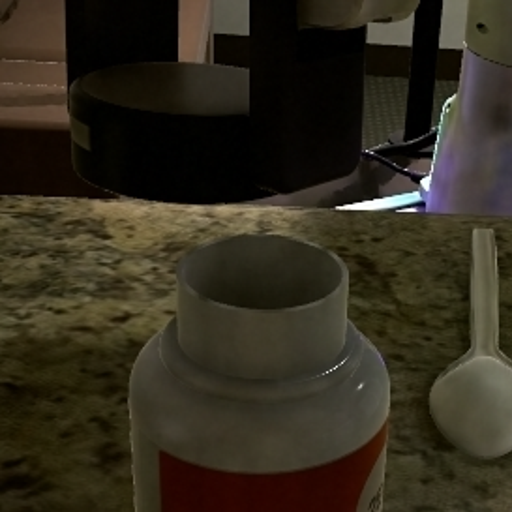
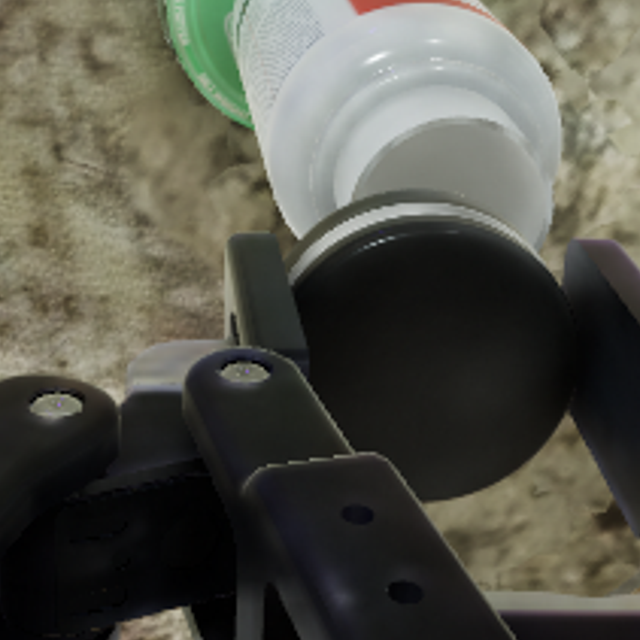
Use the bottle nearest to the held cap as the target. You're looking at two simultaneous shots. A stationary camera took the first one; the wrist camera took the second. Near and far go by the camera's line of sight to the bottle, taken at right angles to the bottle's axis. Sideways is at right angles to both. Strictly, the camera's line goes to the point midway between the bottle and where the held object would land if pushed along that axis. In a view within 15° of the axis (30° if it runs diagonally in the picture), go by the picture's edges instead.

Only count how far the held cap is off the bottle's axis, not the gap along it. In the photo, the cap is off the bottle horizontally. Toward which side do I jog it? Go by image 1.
The right side
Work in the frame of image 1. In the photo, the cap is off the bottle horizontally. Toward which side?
The left side
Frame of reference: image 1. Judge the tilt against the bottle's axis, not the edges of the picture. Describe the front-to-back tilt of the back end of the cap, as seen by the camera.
Leaning away from the camera
